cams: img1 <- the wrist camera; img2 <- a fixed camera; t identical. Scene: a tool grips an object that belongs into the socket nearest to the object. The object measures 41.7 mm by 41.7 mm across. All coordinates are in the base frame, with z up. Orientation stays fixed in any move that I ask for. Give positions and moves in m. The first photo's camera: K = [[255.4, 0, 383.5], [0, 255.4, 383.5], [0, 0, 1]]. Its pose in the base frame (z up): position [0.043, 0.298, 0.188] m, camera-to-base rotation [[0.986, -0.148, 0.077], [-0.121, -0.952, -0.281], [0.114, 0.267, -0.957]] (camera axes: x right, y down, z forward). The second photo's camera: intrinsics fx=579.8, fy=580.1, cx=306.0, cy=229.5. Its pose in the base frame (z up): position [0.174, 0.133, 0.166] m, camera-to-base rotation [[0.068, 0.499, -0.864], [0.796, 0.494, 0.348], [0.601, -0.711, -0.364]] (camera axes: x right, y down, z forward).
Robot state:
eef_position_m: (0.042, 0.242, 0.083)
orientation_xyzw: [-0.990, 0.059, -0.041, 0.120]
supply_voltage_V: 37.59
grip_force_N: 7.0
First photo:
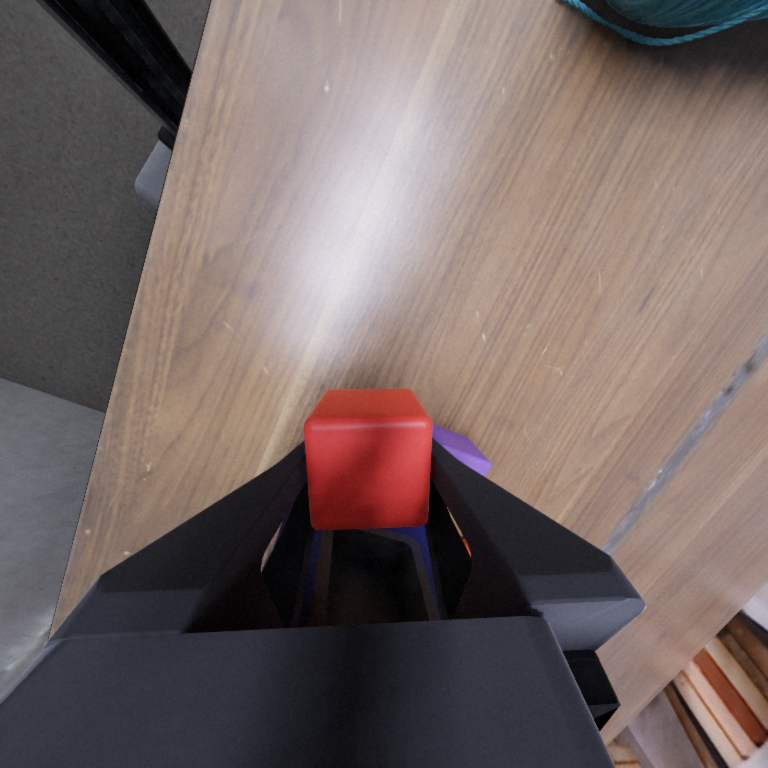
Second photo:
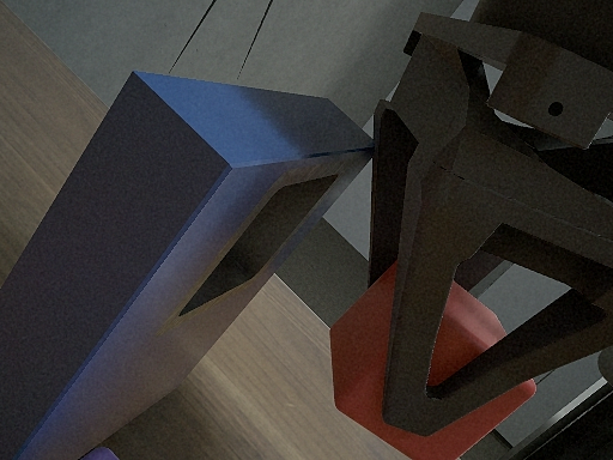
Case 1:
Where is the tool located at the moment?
(0.042, 0.242, 0.083)
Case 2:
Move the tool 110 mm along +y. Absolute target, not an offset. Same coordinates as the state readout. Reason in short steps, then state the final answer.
Now at (0.042, 0.242, 0.083)
Move by (0.000, 0.110, 0.000)
x: 0.042 + 0.000 = 0.042
y: 0.242 + 0.110 = 0.352
z: 0.083 + 0.000 = 0.083
Answer: (0.042, 0.352, 0.083)
